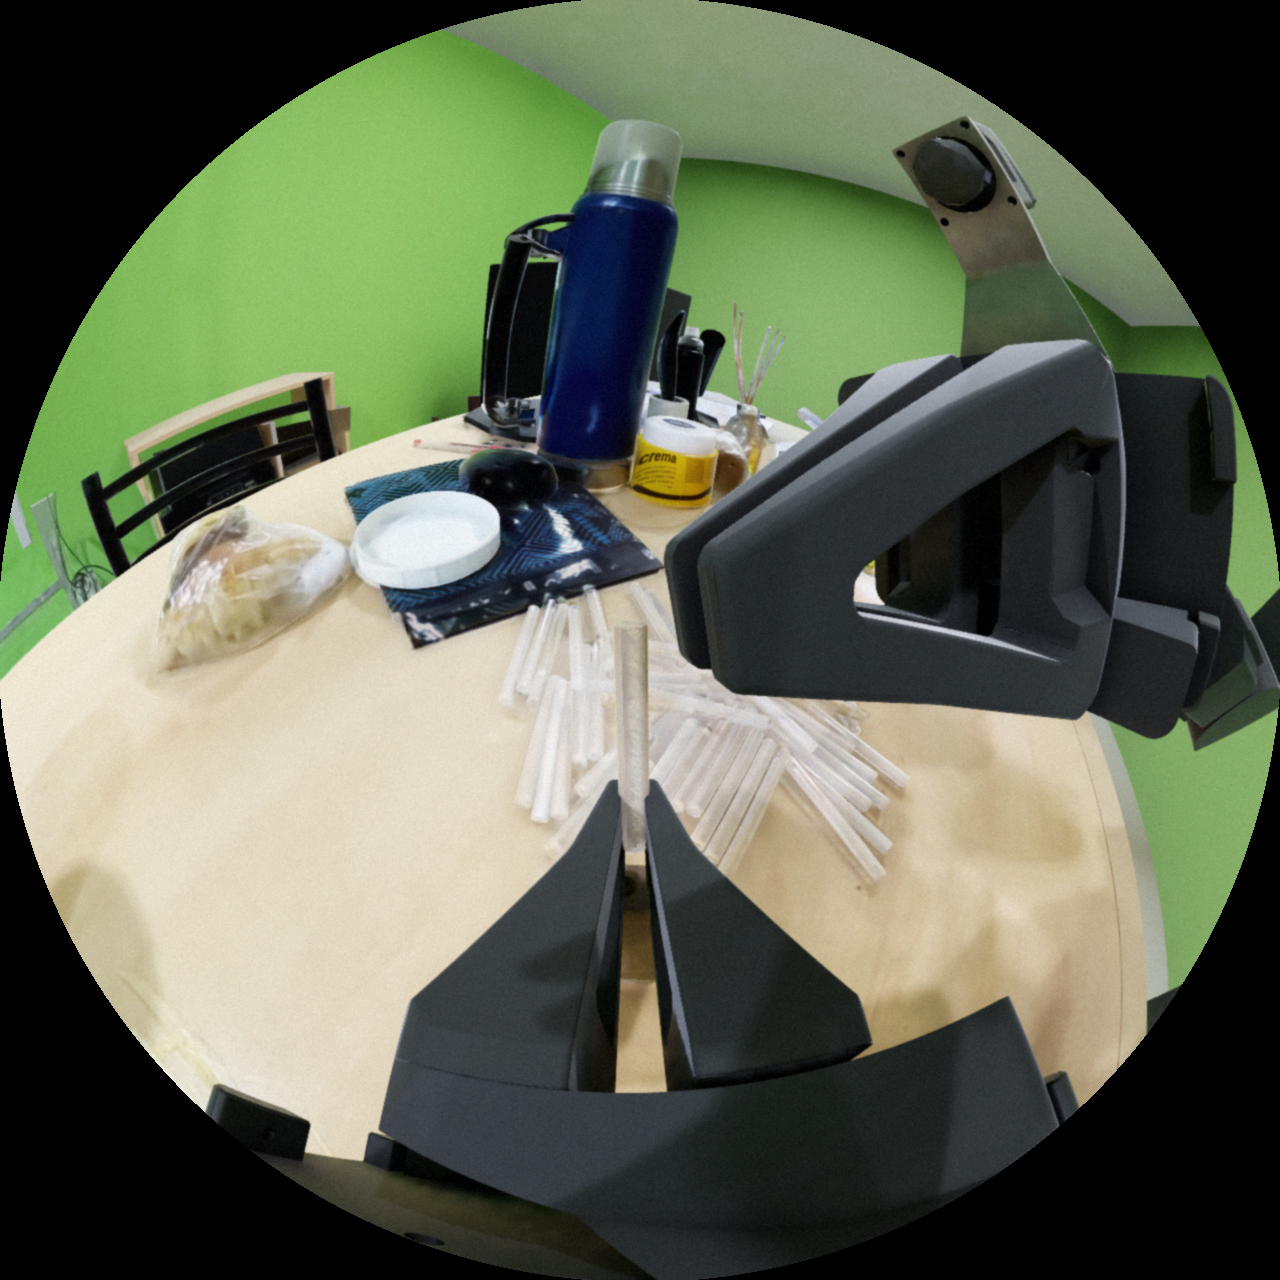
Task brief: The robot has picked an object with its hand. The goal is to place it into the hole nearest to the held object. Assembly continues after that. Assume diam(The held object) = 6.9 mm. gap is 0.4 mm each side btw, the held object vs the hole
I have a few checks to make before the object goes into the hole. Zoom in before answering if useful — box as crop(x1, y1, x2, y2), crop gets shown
crop(510, 700, 740, 930)
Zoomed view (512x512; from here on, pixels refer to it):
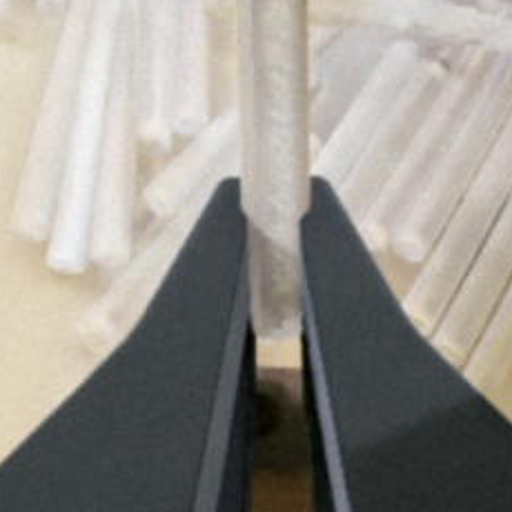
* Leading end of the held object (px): (279, 322)
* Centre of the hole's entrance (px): (250, 414)
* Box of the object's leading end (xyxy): [247, 303, 310, 342]
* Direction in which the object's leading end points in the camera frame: [0.02, 0.97, 0.23]
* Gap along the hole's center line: 15.2 mm
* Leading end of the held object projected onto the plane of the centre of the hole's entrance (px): (278, 412)
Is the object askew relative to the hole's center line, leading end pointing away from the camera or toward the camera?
Toward
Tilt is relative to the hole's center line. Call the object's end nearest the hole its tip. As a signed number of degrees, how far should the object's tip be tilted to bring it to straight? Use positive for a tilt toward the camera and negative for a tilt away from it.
-3.9°
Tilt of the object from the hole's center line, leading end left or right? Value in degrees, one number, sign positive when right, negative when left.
1.4
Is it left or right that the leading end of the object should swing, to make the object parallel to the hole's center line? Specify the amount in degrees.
1.4° left
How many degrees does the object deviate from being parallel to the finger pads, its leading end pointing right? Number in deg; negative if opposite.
-0.3
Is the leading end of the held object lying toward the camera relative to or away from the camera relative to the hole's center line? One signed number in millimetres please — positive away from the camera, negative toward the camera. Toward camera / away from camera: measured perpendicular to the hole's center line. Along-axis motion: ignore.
0.4
